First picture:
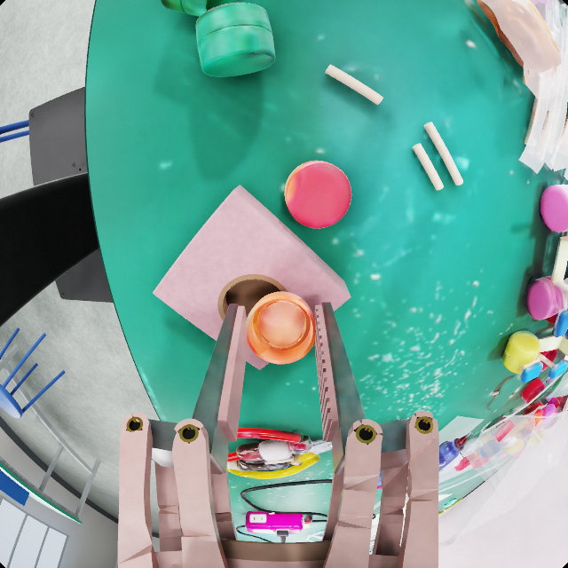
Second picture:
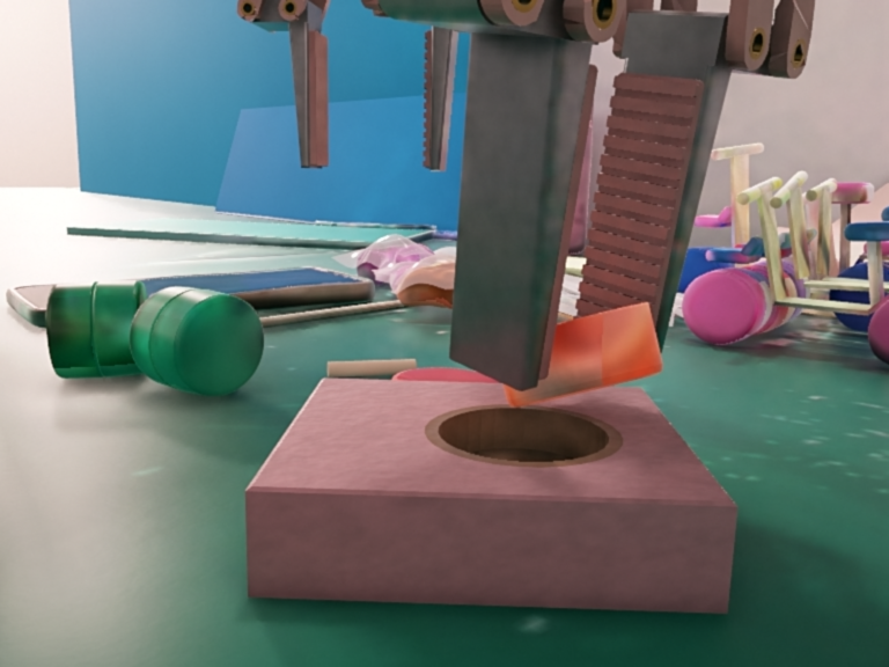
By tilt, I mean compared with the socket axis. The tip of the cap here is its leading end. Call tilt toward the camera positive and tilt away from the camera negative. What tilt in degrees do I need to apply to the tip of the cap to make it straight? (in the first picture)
+22°
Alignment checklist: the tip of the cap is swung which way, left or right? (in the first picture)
right
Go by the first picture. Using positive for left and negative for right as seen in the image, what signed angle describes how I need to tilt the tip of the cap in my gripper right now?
2°
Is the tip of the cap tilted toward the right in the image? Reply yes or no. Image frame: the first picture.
yes
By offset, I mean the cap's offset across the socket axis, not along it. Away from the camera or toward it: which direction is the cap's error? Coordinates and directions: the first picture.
Away from the camera.
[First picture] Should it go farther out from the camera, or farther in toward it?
Farther in toward the camera, 3 mm.
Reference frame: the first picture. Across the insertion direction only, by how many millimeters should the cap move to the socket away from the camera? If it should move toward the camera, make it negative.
-3 mm
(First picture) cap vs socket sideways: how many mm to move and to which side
14 mm, left
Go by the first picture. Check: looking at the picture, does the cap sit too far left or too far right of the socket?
Too far right
